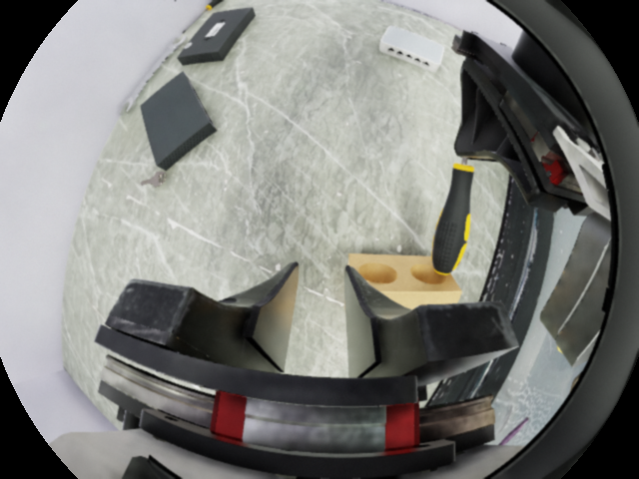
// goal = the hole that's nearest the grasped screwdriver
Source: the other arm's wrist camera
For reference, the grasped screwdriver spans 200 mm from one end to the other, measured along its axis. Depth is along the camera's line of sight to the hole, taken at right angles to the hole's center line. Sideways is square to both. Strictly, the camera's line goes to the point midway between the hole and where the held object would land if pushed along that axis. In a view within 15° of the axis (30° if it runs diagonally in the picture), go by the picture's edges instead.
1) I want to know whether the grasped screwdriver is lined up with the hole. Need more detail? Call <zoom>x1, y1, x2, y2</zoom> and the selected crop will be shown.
<zoom>360, 160, 510, 310</zoom>
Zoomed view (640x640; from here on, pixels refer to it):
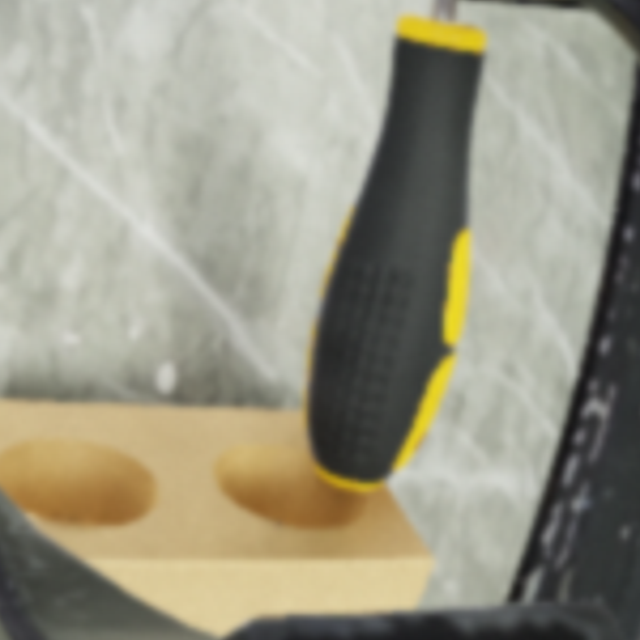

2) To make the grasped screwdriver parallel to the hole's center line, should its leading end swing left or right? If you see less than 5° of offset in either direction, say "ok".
ok

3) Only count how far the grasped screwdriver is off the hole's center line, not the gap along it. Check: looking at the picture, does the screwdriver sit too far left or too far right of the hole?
Too far right

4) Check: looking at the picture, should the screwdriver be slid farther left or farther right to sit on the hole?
Farther left

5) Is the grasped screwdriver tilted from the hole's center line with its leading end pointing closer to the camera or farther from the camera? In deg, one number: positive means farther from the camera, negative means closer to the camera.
-1
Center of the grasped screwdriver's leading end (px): (349, 473)
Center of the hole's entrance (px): (290, 484)
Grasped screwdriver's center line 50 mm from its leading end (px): (401, 265)
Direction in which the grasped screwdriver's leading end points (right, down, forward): [-0.01, 0.91, 0.42]
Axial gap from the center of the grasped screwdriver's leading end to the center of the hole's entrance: 3.0 mm
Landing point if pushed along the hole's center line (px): (346, 483)
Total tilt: 2°
